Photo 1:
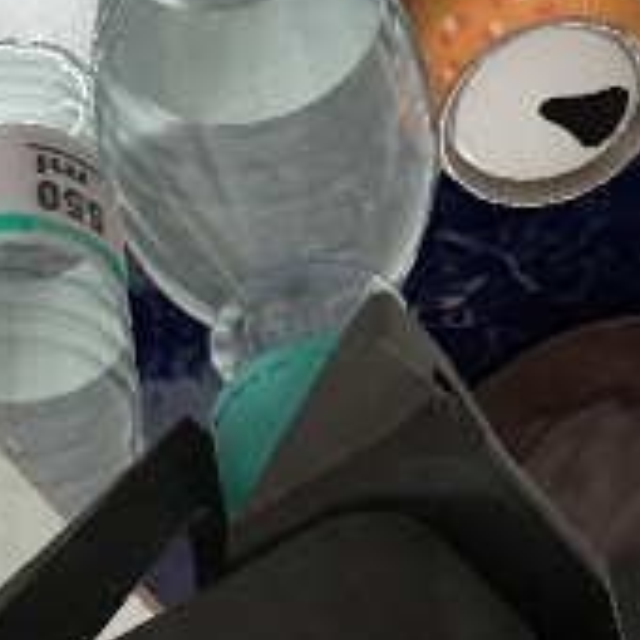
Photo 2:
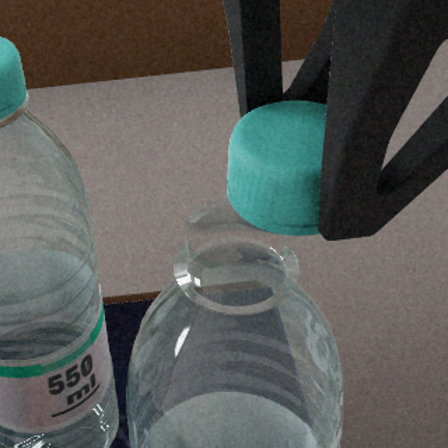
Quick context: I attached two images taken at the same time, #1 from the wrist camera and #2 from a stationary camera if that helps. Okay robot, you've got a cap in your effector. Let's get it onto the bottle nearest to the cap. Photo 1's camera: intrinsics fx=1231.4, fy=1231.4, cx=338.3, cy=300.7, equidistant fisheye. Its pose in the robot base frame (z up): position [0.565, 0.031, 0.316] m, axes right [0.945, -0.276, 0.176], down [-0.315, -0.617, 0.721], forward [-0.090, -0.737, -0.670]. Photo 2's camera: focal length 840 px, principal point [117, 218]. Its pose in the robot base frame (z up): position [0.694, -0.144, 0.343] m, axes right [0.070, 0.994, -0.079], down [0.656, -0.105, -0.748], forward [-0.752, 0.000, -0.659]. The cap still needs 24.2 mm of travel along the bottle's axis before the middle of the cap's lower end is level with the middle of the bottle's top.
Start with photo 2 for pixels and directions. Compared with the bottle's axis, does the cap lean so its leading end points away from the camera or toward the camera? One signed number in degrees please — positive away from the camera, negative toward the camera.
0

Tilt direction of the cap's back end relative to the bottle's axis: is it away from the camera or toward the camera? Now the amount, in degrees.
0 deg
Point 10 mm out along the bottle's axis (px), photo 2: [236, 236]
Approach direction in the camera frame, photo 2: [0.08, 0.75, 0.66]
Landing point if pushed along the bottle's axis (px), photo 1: [296, 284]
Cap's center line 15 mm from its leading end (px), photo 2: [298, 140]
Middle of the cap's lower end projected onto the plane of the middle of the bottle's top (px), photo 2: [288, 264]

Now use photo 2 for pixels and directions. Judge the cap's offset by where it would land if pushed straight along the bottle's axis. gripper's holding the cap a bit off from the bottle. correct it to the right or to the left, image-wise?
to the left
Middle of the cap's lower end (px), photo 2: [293, 191]
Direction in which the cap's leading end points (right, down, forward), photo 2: [0.07, 0.74, 0.67]
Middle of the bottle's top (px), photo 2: [235, 264]
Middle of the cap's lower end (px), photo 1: [323, 409]
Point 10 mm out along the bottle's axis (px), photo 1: [321, 388]
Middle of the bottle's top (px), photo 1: [310, 339]
